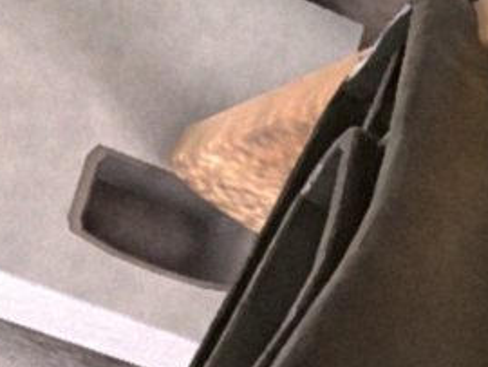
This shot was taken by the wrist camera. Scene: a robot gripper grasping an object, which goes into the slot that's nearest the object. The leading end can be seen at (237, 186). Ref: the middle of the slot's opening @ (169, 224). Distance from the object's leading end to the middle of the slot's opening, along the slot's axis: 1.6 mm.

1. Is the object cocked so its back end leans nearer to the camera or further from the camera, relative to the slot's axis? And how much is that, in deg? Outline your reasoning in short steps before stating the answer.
Leading end at (237, 186)
10 mm back along its center line: (267, 177)
If it were straight, that would be at (282, 175)
The difference has a component of 13.8 px nearer to the camera
At about 9.25 px/mm, that's 13.8 / 9.25 = 1.5 mm
Its back end leans asin(1.5 / 10) = 9° that way, so its leading end points further from the camera
Final answer: nearer, 9°
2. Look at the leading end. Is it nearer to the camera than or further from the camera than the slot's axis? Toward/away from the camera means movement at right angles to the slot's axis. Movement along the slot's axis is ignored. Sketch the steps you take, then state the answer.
Leading end at (237, 186), slot at (169, 224)
Gap along the axis ≈ 1.6 mm
Pushed straight in, it lands at (230, 187)
Its miss has a component of 67.5 px further from the camera
Scale that way ≈ 9.06 px/mm
Offset = 67.5 / 9.06 = 7.5 mm
Final answer: further
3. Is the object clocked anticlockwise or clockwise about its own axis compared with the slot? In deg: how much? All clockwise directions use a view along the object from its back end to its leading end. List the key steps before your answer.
Across its leading end, its midline runs from (175, 145) to (298, 226)
Matched to the slot, that would run from (168, 161) to (305, 210)
So it's rolled about 14° clockwise
Final answer: clockwise, 14°
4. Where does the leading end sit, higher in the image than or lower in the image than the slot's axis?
higher
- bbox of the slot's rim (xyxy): [80, 158, 256, 284]
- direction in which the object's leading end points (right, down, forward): [-0.34, 0.16, 0.93]
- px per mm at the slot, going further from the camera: 9.2
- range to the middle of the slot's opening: 20.0 cm
